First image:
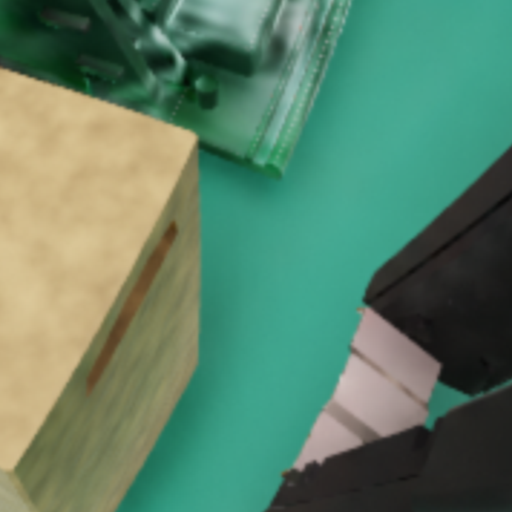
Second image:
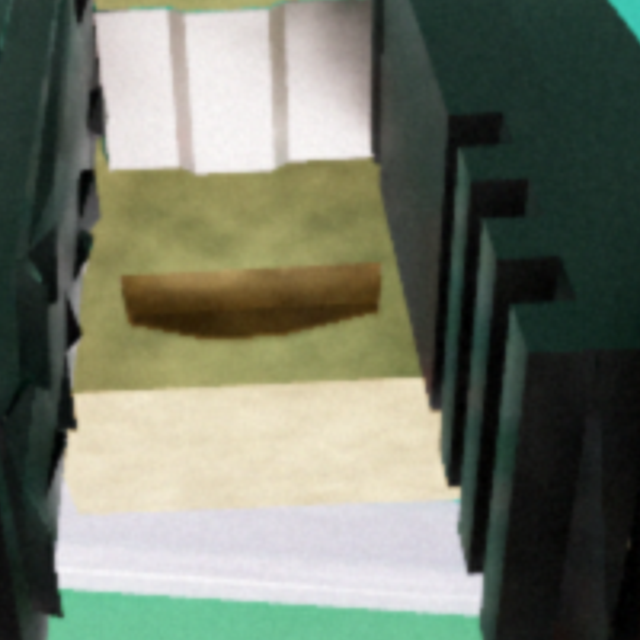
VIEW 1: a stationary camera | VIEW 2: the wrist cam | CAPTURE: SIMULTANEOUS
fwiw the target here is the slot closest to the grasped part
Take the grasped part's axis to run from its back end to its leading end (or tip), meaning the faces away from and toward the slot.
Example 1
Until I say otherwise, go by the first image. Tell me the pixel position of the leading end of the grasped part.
(329, 386)
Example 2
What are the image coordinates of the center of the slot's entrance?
(134, 301)
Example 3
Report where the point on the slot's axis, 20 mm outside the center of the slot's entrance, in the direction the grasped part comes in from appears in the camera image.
(319, 387)
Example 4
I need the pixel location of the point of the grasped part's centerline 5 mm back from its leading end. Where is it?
(368, 415)
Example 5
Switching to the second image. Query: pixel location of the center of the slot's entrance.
(252, 302)
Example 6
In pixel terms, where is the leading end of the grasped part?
(246, 158)
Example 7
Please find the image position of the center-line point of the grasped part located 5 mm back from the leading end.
(242, 83)
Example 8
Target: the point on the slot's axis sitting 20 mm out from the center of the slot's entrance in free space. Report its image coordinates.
(243, 143)
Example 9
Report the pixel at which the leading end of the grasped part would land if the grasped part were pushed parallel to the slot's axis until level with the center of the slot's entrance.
(254, 323)
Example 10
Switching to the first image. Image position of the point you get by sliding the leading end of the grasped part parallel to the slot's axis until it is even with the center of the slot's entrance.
(132, 294)
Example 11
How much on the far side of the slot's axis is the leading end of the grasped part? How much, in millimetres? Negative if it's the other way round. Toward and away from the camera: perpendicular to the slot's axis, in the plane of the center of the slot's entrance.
-2
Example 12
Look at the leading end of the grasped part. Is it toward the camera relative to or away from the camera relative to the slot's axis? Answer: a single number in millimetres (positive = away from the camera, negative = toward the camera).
-2
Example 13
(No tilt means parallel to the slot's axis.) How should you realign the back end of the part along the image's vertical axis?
Tilt it up
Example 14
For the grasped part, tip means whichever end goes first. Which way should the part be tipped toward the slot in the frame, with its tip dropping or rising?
dropping
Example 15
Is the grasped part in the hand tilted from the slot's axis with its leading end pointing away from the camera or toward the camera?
Toward
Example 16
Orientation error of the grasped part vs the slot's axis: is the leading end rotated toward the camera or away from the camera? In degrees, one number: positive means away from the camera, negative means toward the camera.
-23
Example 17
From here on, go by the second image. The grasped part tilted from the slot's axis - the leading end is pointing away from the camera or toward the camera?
Toward
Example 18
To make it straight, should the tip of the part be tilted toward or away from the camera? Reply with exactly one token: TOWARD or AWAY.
AWAY
